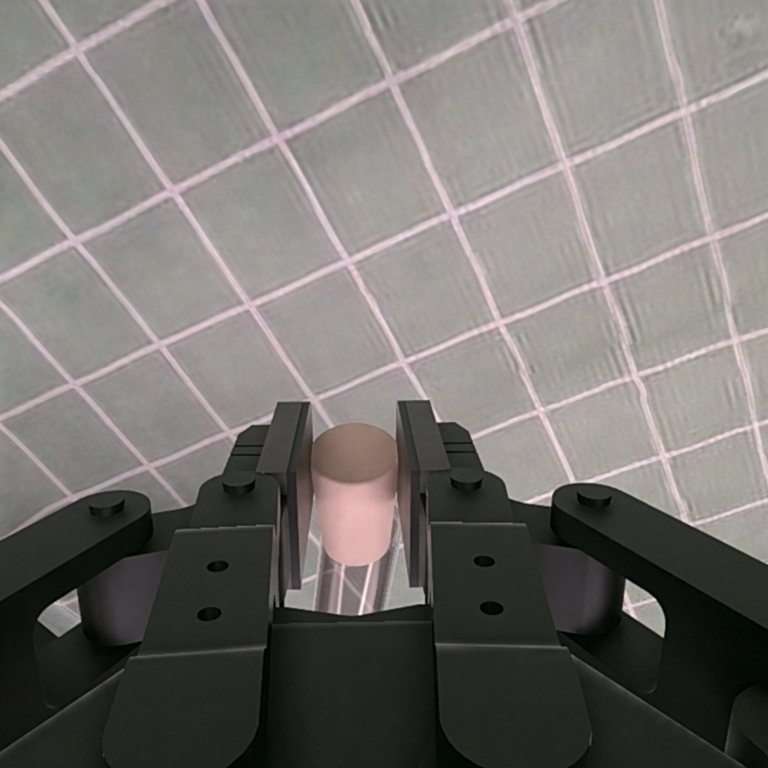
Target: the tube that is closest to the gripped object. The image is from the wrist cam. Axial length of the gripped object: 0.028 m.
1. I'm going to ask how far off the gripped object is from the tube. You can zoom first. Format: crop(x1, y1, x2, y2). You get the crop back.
crop(230, 420, 450, 640)
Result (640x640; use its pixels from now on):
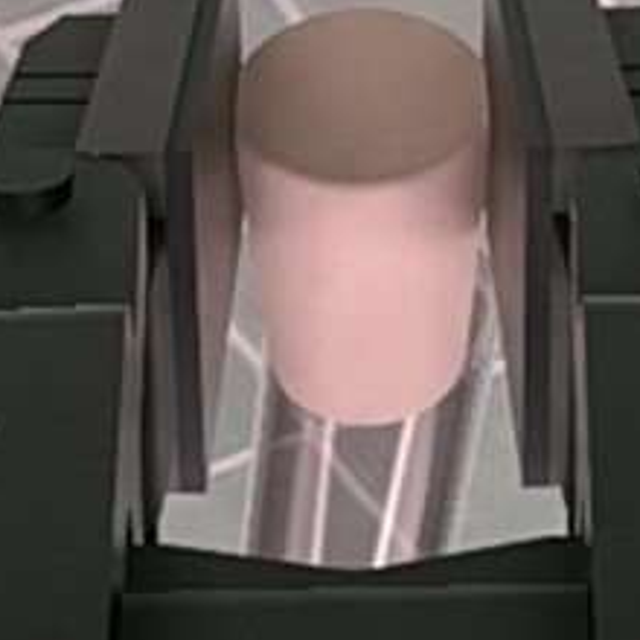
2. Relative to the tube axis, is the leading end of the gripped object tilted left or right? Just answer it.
Right
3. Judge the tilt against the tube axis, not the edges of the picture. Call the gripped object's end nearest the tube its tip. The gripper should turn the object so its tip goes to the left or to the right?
So the tip goes to the left.
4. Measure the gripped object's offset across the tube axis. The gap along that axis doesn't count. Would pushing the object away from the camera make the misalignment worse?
No
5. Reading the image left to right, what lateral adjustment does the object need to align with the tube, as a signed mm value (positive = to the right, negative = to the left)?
+0.9 mm
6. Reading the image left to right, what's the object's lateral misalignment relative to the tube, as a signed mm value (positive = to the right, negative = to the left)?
-0.9 mm
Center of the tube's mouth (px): (388, 287)
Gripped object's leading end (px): (367, 350)
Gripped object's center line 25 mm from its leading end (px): (362, 121)
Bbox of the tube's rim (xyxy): [284, 211, 492, 368]
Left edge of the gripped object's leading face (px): (270, 342)
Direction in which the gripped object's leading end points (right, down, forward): [-0.01, 0.78, 0.62]
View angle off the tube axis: 43°
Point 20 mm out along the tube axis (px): (416, 108)
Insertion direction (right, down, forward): [-0.12, 0.79, 0.60]
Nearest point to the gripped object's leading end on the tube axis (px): (390, 277)
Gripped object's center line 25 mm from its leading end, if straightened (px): (403, 118)
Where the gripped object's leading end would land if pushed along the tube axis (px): (366, 360)
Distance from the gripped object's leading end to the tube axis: 8.1 mm
